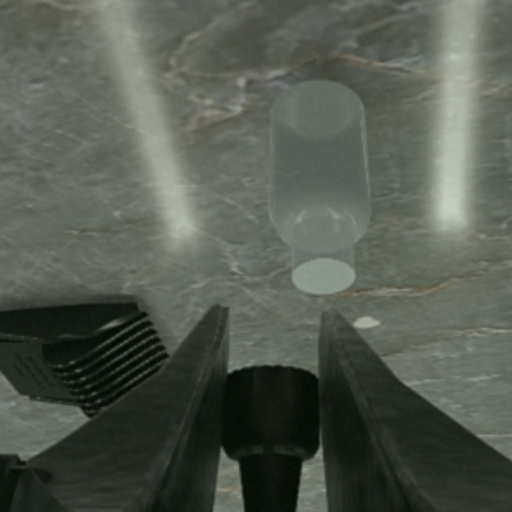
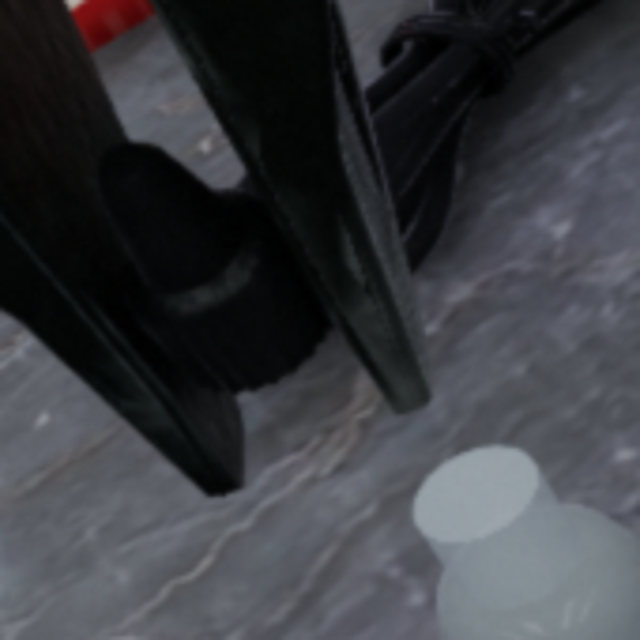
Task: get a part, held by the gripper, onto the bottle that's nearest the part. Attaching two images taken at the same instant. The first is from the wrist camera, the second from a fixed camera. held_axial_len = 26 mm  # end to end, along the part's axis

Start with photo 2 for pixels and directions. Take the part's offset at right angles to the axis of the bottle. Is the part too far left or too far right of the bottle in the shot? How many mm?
Left, 7 mm
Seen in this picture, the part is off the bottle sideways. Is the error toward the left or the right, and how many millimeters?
Toward the left, 7 mm
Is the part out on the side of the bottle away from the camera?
Yes
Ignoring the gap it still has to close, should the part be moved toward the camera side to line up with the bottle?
Yes
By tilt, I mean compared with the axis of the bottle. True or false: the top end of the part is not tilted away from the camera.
True
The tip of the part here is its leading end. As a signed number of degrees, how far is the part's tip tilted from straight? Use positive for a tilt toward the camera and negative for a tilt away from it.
-10.7°
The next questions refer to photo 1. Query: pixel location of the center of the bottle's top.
(323, 277)
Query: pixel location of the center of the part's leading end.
(271, 379)
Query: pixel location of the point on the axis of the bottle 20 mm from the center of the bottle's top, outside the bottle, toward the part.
(326, 376)
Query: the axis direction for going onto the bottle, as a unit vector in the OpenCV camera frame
[0.00, -0.75, 0.66]
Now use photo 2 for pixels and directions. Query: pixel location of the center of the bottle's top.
(474, 493)
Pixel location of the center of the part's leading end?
(255, 324)
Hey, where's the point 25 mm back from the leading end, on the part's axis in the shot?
(123, 165)
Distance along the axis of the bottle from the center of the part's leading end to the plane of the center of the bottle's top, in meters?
0.023 m
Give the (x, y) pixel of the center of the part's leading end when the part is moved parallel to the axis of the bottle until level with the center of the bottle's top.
(371, 490)
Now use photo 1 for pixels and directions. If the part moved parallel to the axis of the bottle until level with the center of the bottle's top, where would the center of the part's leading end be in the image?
(272, 259)
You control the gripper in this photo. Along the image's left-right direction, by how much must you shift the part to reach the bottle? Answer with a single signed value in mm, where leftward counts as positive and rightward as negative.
-9 mm
